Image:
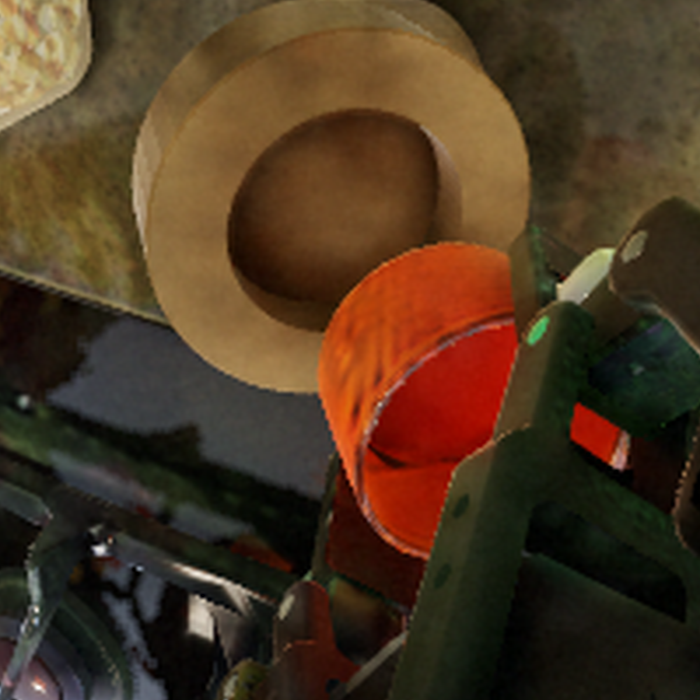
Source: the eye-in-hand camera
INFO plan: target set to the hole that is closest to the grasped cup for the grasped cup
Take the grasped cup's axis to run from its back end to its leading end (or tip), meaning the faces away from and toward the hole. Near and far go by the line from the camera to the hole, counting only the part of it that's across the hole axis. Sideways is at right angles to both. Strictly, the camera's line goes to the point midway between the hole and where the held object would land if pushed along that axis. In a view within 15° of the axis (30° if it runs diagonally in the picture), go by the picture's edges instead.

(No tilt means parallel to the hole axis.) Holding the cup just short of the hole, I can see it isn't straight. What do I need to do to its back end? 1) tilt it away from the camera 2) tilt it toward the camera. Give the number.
1
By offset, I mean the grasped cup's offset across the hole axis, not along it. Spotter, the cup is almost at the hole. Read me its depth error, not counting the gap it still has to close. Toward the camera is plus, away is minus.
-21.6 mm
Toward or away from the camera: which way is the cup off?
Away from the camera
